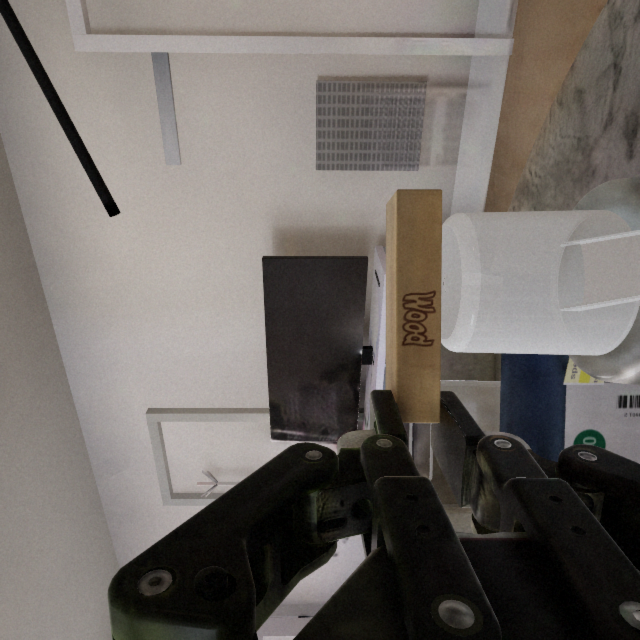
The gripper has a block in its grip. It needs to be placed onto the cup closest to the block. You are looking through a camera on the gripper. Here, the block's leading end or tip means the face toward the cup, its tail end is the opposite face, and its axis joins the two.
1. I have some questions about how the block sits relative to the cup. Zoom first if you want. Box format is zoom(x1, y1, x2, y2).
zoom(270, 130, 620, 480)
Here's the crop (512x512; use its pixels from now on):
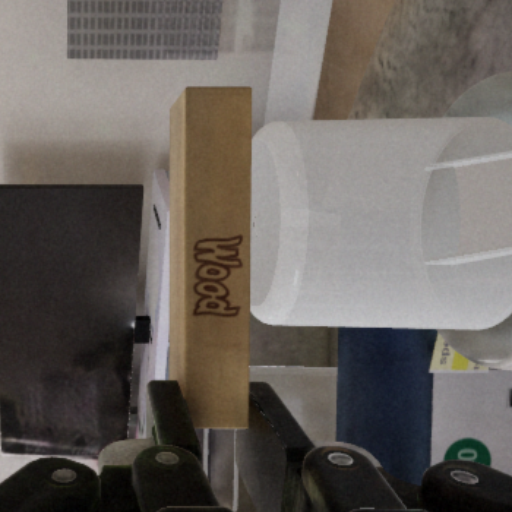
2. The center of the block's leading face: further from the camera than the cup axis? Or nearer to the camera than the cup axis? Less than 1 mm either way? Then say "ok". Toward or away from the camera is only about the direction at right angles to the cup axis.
Further
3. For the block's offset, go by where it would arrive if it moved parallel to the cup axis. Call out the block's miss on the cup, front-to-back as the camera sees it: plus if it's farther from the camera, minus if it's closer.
+9.1 mm
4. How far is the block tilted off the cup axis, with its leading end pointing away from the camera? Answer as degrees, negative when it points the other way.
-1
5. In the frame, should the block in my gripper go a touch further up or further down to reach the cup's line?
up
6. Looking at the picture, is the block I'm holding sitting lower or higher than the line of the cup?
lower
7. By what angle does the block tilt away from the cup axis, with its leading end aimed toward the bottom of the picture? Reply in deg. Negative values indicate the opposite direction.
0
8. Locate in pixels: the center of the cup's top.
(254, 223)
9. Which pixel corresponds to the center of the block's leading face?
(237, 258)
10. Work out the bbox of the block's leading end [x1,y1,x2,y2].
[225, 86, 252, 429]
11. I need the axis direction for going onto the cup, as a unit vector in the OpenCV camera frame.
[1.00, 0.00, 0.01]
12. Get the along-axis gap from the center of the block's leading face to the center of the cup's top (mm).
1.4
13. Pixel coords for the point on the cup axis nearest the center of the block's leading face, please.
(248, 223)
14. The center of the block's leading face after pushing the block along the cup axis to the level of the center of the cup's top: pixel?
(243, 258)
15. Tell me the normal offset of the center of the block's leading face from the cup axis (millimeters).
12.1
